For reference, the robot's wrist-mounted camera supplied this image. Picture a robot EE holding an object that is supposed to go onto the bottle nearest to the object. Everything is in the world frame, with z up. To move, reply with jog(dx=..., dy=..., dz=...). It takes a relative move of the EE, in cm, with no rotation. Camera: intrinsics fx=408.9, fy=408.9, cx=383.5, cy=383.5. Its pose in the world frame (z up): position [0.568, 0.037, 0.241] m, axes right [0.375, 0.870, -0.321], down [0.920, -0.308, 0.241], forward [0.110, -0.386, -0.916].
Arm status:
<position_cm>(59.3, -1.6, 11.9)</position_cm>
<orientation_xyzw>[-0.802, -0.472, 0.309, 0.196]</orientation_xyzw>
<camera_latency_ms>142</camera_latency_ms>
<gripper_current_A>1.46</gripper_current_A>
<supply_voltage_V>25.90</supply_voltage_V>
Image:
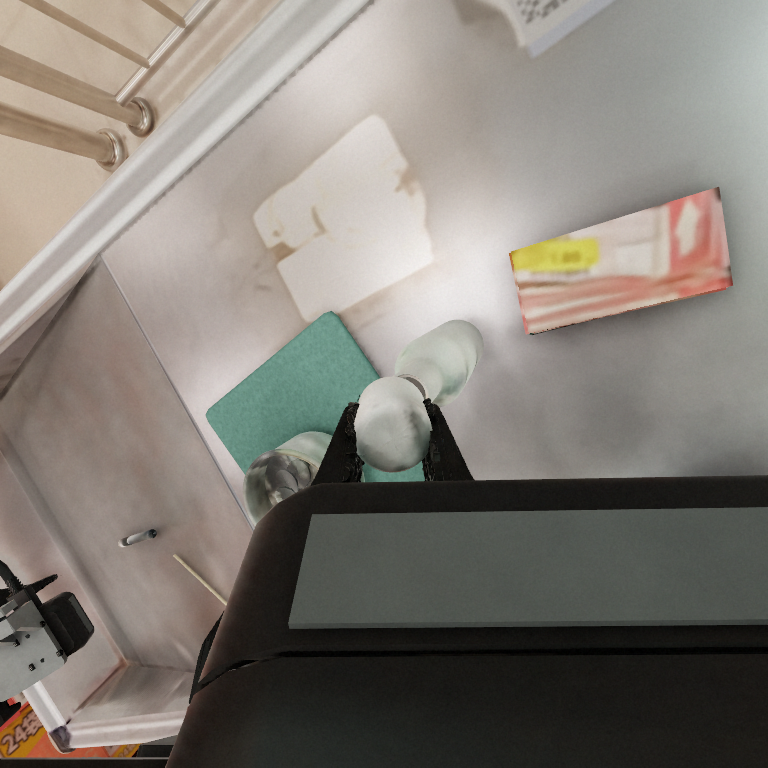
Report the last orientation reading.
[-0.802, -0.472, 0.309, 0.196]

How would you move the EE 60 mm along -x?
jog(dx=-6.0, dy=0.0, dz=0.0)
